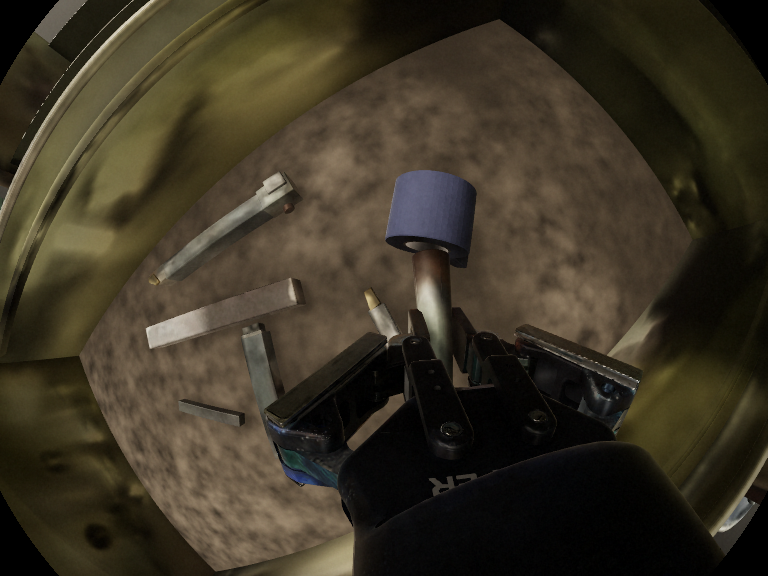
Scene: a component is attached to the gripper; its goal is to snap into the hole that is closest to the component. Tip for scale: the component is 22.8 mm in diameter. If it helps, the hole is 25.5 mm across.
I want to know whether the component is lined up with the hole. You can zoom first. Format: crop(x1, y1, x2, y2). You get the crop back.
crop(320, 230, 510, 420)
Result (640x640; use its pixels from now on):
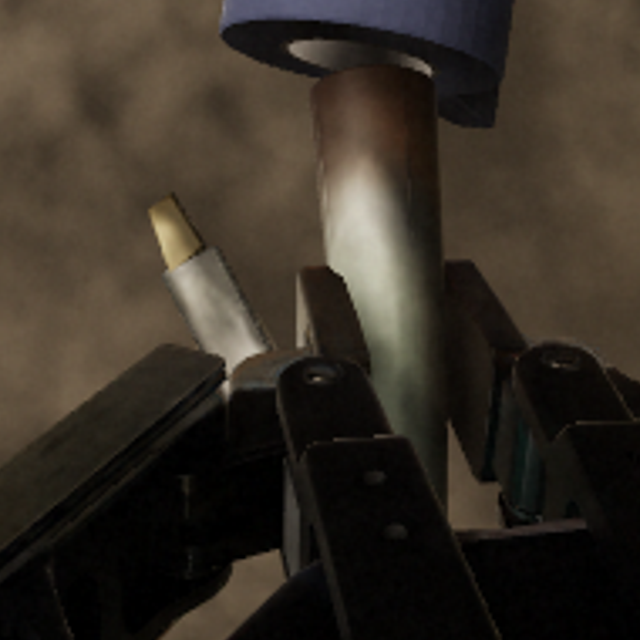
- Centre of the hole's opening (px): (360, 60)
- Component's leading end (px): (372, 91)
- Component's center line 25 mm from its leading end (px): (382, 227)
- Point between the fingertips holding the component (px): (383, 315)
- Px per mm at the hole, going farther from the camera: 1.2
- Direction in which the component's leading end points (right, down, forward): [-0.02, -0.95, 0.32]
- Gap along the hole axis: 4.5 mm
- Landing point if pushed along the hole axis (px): (376, 66)
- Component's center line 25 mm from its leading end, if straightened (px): (348, 231)
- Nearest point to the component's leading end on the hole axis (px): (356, 85)
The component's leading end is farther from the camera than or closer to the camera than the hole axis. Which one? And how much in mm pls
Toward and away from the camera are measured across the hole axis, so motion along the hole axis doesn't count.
Hard to tell from this view: probably between 0.0 mm and 12.0 mm farther. A closer look or another angle would help.
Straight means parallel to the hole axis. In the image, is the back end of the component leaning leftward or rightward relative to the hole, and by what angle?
Rightward, 13°
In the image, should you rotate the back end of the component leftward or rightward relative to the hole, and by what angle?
Leftward, 13°
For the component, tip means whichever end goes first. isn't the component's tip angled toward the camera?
no
